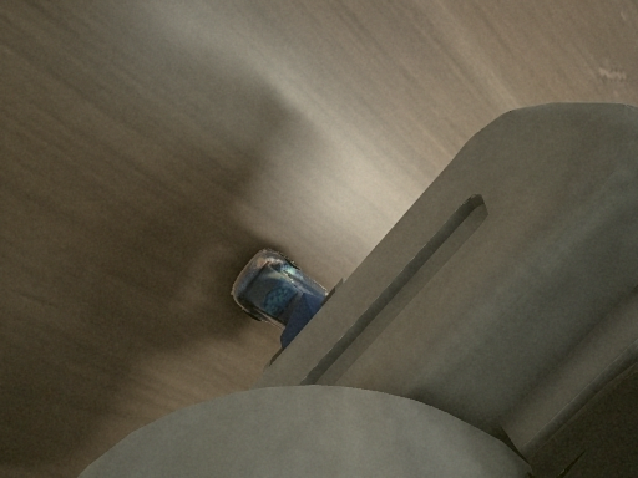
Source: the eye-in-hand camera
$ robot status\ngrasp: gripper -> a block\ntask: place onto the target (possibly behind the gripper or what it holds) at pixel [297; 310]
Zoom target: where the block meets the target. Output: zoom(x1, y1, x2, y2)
zoom(230, 270, 370, 410)
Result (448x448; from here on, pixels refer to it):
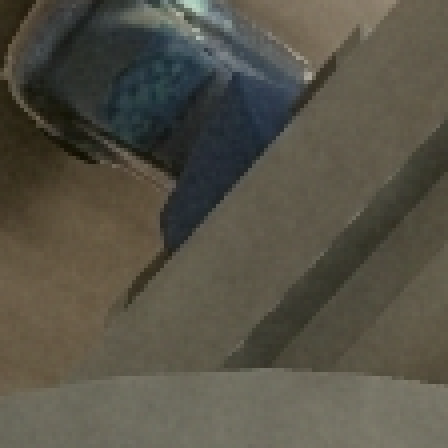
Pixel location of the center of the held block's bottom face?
[273, 171]
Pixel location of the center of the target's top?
[215, 130]
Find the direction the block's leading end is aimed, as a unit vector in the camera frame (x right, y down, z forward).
[-0.19, -0.33, 0.92]
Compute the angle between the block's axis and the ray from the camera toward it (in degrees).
33
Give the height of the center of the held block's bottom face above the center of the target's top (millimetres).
12.1
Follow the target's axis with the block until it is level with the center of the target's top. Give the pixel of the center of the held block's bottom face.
[249, 136]
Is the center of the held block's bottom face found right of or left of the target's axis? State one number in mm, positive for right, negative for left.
5.2
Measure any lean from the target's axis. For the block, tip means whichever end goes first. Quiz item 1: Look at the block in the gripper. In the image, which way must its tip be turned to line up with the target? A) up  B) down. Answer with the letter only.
B
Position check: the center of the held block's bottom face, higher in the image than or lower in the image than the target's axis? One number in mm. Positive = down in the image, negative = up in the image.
1.7
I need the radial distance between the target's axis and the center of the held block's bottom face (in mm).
5.5
